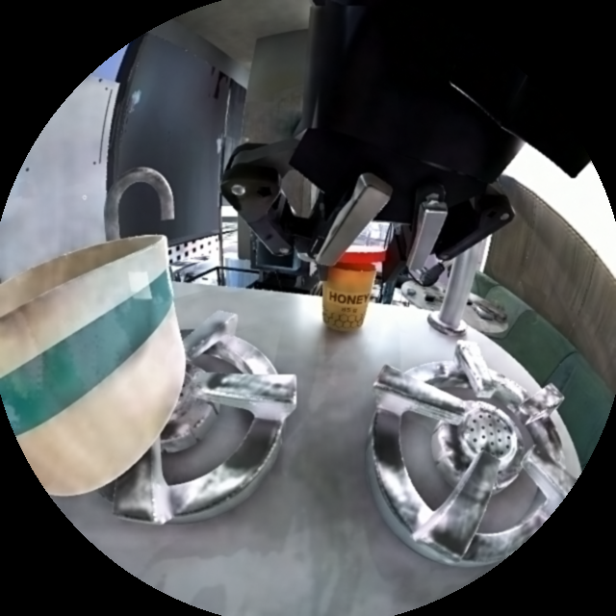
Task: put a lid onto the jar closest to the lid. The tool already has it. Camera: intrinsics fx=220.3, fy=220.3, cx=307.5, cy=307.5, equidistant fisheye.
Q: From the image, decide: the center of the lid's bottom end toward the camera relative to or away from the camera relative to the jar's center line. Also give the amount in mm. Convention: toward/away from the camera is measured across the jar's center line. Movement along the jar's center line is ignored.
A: Can't tell exactly from this view: probably between 10 mm toward and 5 mm away. A closer look or another angle would help.
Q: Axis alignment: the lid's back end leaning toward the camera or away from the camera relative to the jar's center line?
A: Away
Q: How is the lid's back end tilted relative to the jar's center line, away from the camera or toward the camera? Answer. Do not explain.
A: Away
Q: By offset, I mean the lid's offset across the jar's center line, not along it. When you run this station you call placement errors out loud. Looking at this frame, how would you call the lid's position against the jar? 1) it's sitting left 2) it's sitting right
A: 2
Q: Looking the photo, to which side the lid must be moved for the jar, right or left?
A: Left
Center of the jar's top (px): (349, 263)
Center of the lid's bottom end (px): (354, 257)
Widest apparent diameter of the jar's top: 56 px
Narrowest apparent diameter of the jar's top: 13 px
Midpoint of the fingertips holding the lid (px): (354, 271)
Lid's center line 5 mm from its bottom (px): (354, 251)
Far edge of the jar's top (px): (350, 257)
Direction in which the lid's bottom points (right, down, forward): [0.03, 0.93, 0.37]
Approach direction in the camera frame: [-0.05, 0.90, 0.43]
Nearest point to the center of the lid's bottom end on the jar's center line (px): (350, 257)
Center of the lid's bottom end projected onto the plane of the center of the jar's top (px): (353, 263)
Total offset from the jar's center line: 3 mm
